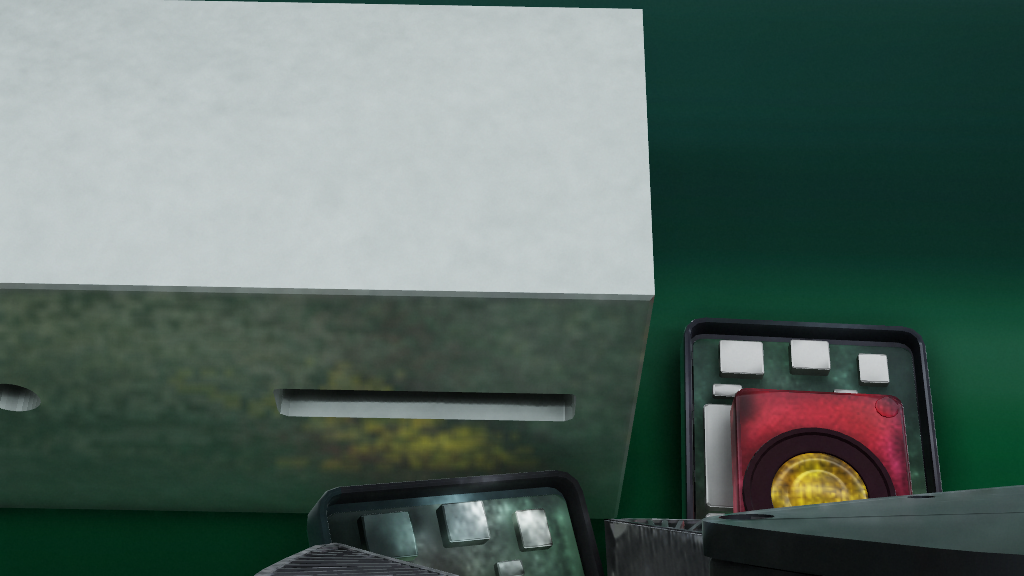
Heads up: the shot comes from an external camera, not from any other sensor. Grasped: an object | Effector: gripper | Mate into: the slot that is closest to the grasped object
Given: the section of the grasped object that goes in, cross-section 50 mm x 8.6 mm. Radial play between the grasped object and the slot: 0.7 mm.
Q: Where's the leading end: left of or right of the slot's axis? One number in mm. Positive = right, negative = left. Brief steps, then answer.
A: Leading end at [443, 485], slot at [425, 405]
Gap along the axis ≈ 10.3 mm
Pushed straight in, it lands at [445, 432]
Its miss has a component of 21.3 px right
Scale that way ≈ 5.75 px/mm
Offset = 21.3 / 5.75 = 3.7 mm
=> 3.7
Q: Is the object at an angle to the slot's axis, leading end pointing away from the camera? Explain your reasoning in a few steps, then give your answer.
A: If it were straight, the object would be seen about 65° from end-on
It's seen about 71° from end-on
Its tail end leans 71 - 65 = 6° away from the camera, so its leading end points towards the camera
=> no
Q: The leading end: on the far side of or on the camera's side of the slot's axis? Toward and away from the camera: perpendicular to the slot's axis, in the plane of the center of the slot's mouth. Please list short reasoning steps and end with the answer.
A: Leading end at [443, 485], slot at [425, 405]
Gap along the axis ≈ 10.3 mm
Pushed straight in, it lands at [445, 432]
Its miss has a component of 26.2 px away from the camera
Scale that way ≈ 2.68 px/mm
Offset = 26.2 / 2.68 = 9.8 mm
=> far side
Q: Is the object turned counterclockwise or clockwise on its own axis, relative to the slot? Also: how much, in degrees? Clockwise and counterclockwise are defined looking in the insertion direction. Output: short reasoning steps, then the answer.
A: Across its leading end, its midline runs from [314, 495] to [561, 476]
Matched to the slot, that would run from [309, 514] to [574, 457]
So it's rolled about 22° clockwise
=> clockwise, 22 deg
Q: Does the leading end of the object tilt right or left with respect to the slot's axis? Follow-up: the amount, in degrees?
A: left, 15 deg
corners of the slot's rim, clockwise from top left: [272, 388], [576, 394], [573, 421], [279, 416]
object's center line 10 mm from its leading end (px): [455, 540]
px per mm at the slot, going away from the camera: 2.8
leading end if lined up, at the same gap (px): [422, 459]
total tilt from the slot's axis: 16 deg
